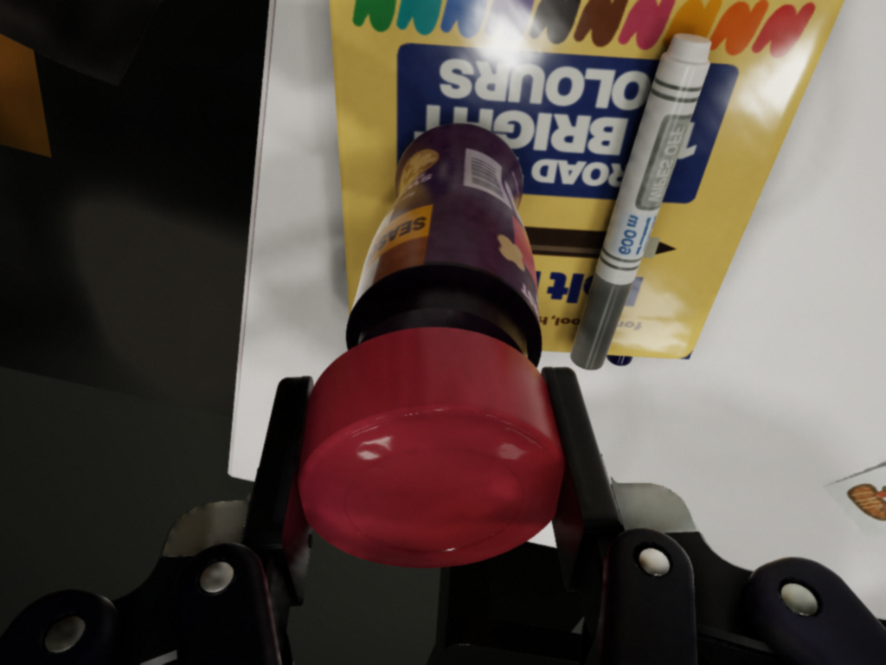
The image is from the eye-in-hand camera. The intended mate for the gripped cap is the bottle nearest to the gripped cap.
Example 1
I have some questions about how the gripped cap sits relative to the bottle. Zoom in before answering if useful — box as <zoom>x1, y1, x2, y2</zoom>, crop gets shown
<zoom>270, 210, 650, 590</zoom>
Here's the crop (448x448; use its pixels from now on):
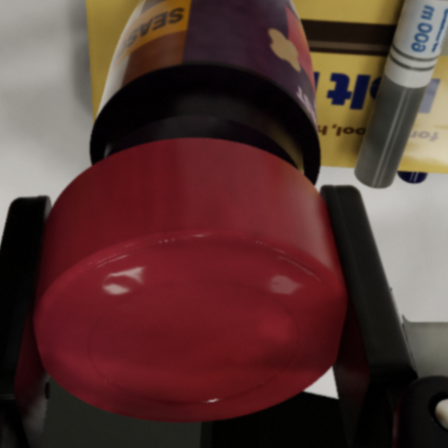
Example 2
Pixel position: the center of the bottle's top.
[200, 199]
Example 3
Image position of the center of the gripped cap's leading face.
[188, 245]
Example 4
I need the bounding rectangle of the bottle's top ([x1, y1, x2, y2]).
[97, 115, 305, 267]
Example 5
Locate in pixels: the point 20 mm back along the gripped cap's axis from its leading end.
[193, 343]
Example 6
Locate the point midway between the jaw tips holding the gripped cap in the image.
[188, 218]
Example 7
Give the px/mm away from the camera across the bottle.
3.6
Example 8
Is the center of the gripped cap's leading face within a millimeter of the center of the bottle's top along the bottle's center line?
No
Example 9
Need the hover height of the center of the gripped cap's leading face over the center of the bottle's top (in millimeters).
19.4 mm
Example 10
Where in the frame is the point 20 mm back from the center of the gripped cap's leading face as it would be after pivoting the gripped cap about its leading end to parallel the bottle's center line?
[178, 341]
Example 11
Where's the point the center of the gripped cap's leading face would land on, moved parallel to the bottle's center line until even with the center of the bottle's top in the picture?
[196, 172]
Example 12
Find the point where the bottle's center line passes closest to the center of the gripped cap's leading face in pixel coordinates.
[193, 272]
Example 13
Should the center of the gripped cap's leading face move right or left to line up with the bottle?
Right
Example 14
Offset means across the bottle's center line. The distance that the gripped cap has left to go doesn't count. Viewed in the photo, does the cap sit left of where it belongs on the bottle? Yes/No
Yes
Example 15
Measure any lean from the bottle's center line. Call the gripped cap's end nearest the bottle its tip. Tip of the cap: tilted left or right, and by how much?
Left by 7°
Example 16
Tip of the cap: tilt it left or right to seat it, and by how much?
Right by 7°
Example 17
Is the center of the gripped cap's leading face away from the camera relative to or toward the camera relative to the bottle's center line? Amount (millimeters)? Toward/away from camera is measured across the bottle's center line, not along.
Toward, 7.1 mm
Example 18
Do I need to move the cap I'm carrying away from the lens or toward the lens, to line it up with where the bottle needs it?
I need to move it away from the lens.
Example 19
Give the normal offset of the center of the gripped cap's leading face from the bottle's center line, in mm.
7.2 mm
